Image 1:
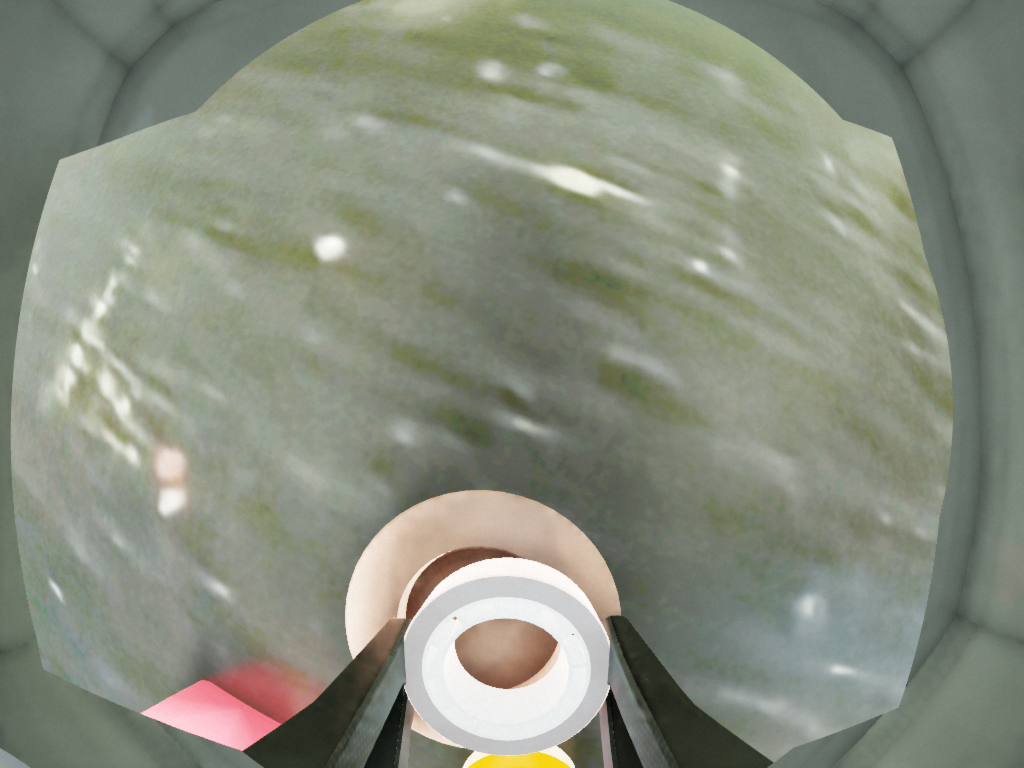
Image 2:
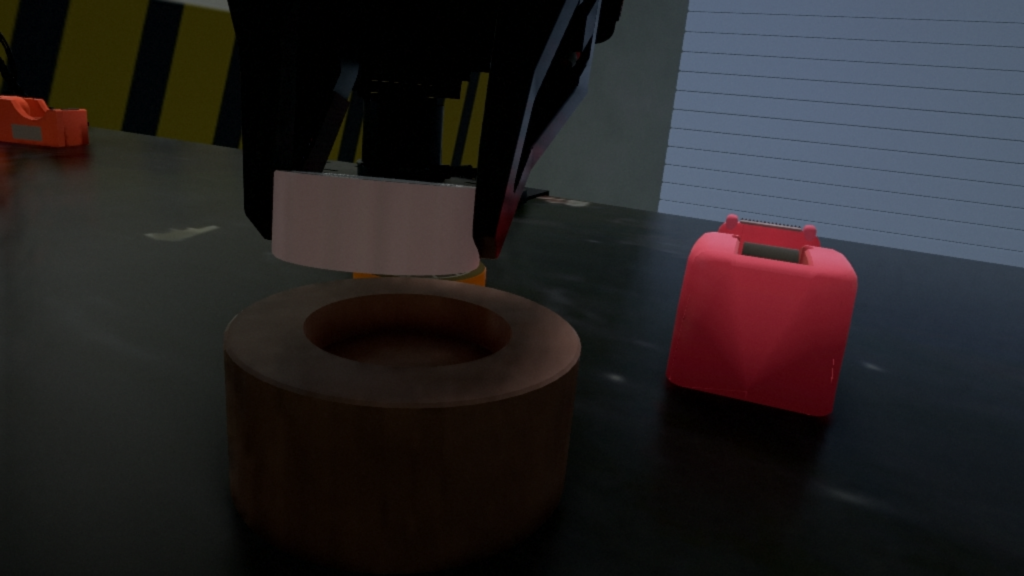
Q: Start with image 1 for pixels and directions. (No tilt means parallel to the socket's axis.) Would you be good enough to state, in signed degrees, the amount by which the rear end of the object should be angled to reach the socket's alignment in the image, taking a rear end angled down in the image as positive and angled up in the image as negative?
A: -7°
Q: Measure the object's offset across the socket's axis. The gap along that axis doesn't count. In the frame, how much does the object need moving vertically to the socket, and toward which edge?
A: 0.7 mm, toward the top edge
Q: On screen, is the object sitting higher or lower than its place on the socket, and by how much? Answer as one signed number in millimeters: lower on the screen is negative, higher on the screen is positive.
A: -0.7 mm
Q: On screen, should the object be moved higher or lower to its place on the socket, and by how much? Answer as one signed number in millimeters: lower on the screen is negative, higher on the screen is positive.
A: +0.7 mm
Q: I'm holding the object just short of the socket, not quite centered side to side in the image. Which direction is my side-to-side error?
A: Rightward.
